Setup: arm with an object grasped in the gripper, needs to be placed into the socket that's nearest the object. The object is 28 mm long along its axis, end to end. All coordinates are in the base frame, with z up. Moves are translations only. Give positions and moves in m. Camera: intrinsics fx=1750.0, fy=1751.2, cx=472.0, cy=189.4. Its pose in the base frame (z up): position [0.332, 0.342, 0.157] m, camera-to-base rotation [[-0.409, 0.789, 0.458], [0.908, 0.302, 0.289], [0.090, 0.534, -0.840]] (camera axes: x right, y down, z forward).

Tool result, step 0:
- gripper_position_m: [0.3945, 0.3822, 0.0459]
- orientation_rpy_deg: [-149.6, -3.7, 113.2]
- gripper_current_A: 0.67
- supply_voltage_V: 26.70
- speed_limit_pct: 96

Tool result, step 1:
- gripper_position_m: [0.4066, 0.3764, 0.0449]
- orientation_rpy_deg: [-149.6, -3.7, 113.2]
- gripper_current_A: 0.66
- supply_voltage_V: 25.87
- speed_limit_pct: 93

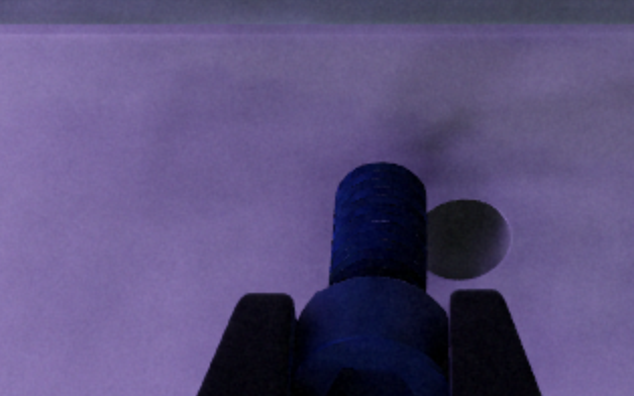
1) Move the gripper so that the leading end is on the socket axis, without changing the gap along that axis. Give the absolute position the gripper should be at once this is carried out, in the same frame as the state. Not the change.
[0.4117, 0.3871, 0.0449]
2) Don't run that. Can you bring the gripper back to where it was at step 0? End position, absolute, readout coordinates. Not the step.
[0.3945, 0.3822, 0.0459]
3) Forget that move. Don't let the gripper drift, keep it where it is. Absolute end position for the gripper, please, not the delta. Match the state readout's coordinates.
[0.4066, 0.3764, 0.0449]
